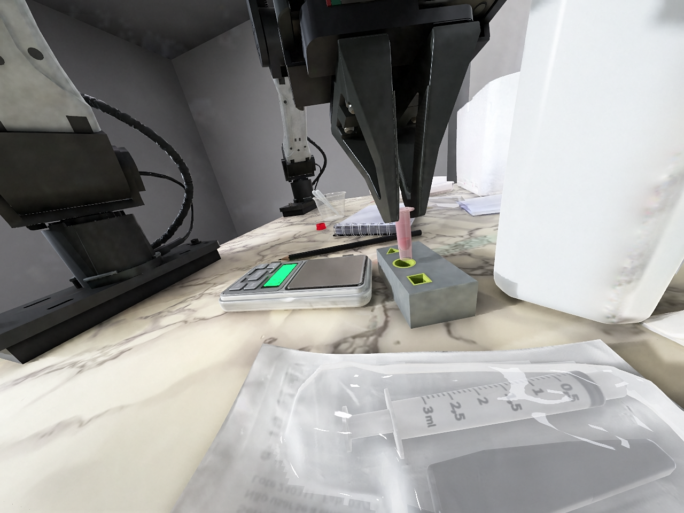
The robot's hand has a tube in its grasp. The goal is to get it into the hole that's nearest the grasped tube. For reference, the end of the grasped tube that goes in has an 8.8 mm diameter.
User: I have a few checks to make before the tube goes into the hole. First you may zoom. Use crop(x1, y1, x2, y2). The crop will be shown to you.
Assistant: crop(340, 190, 440, 290)
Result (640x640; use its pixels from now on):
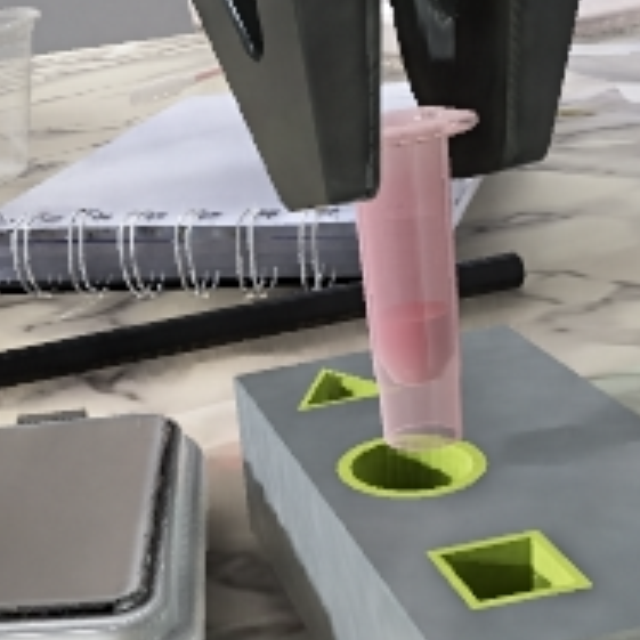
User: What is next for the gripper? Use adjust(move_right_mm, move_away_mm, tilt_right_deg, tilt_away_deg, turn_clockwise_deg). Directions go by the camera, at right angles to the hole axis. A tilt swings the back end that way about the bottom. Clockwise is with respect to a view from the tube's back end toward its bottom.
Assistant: adjust(-1.5, 3.0, 2, -4, 0)
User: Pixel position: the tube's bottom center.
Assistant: (423, 436)
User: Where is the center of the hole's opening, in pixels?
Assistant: (410, 464)
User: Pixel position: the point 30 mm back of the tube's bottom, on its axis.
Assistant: (397, 147)
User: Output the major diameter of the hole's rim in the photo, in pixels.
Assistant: 122 px
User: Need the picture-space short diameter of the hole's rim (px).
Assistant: 51 px
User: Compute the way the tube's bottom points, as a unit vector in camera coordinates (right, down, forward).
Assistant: [0.18, 0.93, 0.31]
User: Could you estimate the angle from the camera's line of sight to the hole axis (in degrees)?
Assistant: 64.1°
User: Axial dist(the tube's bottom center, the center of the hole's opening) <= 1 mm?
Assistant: no
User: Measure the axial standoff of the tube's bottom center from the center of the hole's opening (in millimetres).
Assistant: 4.6 mm
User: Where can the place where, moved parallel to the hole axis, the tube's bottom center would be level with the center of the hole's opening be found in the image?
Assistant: (425, 476)
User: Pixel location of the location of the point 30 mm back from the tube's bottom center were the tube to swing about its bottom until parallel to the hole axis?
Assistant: (408, 149)
